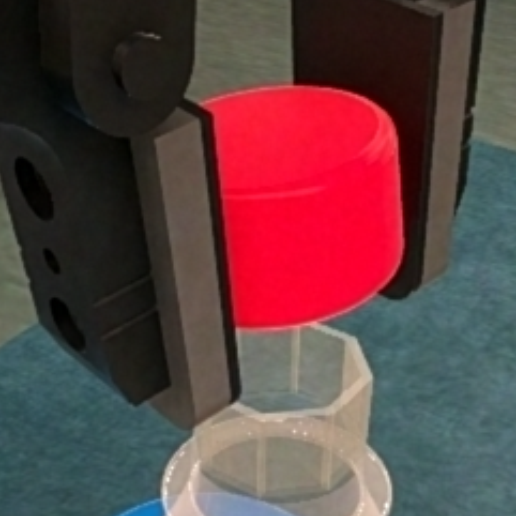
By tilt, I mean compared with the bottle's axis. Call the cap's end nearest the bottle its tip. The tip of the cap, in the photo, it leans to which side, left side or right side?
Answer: right

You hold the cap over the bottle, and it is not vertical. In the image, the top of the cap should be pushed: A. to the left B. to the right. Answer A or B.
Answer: B

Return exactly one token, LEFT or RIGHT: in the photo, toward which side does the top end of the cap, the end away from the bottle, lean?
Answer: LEFT
